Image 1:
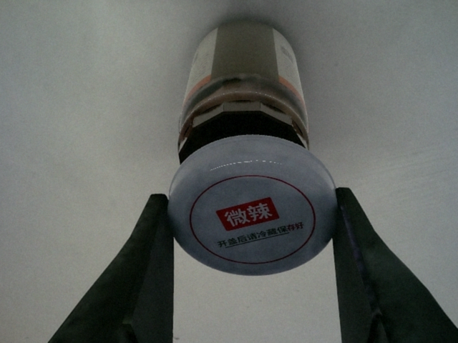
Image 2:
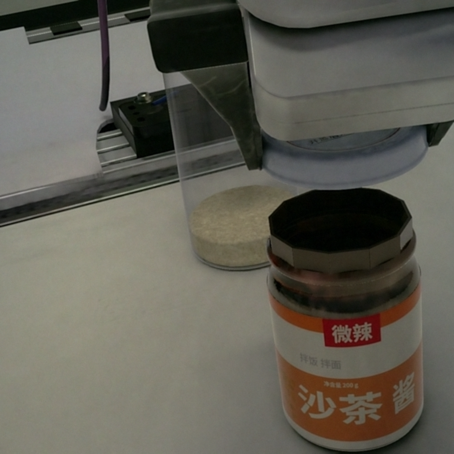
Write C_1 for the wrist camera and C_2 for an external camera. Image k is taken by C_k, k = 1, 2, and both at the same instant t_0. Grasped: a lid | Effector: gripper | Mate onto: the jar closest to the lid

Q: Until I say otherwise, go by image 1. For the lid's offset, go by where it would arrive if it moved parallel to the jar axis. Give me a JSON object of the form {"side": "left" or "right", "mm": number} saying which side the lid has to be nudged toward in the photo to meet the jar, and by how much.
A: {"side": "left", "mm": 3.4}

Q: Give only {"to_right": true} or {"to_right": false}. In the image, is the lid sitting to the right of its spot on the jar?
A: {"to_right": true}

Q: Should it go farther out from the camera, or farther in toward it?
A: Farther out from the camera, 2.5 mm.

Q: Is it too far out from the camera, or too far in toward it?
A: Too far in toward the camera, 2.5 mm.

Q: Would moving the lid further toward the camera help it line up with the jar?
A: No
